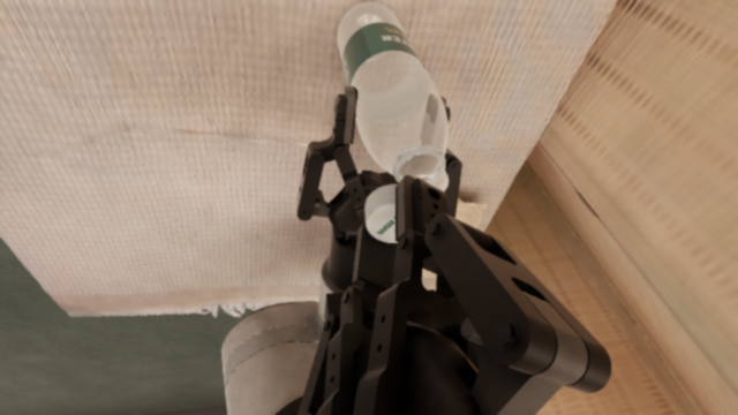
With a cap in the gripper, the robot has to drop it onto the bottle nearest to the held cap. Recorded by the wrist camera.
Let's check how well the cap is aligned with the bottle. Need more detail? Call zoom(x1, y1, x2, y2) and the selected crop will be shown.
zoom(280, 90, 480, 290)
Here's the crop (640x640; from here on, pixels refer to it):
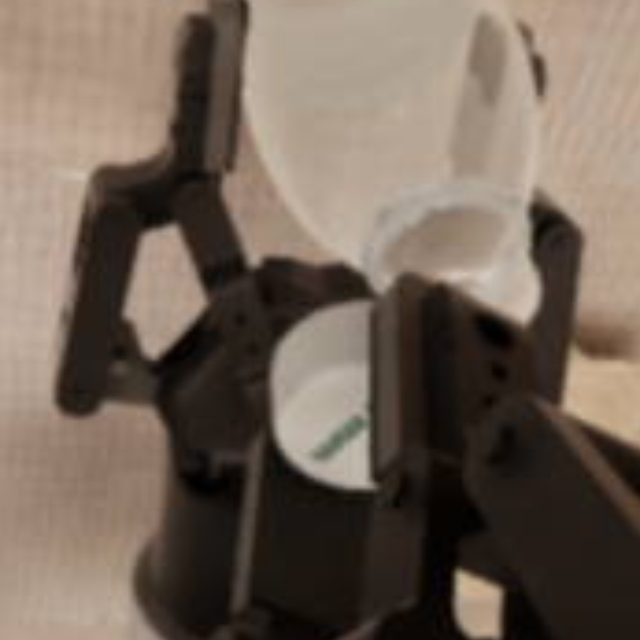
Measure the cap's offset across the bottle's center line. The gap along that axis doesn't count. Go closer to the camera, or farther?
Farther.
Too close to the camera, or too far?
Too close.
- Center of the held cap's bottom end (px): [368, 370]
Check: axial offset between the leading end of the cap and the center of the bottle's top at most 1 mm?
No
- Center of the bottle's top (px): [469, 305]
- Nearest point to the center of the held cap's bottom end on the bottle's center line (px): [497, 383]
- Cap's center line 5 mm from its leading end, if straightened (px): [374, 392]
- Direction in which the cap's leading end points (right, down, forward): [0.01, -0.72, 0.70]
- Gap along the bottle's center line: 19 mm
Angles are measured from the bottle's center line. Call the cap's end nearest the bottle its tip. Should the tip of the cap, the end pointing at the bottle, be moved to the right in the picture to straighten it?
No
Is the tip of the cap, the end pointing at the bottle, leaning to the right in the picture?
Yes
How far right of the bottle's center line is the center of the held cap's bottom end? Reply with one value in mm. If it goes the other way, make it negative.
-19
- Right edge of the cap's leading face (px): [463, 349]
